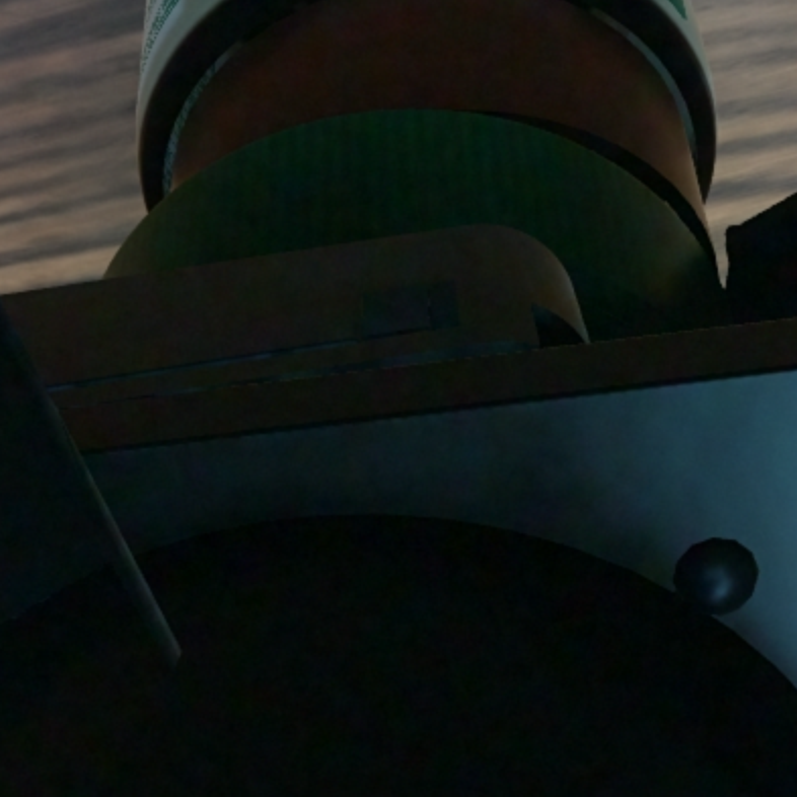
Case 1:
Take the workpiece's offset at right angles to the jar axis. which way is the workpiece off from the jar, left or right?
left
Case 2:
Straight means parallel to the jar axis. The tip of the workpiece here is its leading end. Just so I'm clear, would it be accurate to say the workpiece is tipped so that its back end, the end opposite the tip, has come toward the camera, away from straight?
Yes
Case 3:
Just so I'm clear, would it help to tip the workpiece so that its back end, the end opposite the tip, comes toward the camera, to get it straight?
No
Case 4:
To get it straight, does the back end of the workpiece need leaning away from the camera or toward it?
Away from the camera
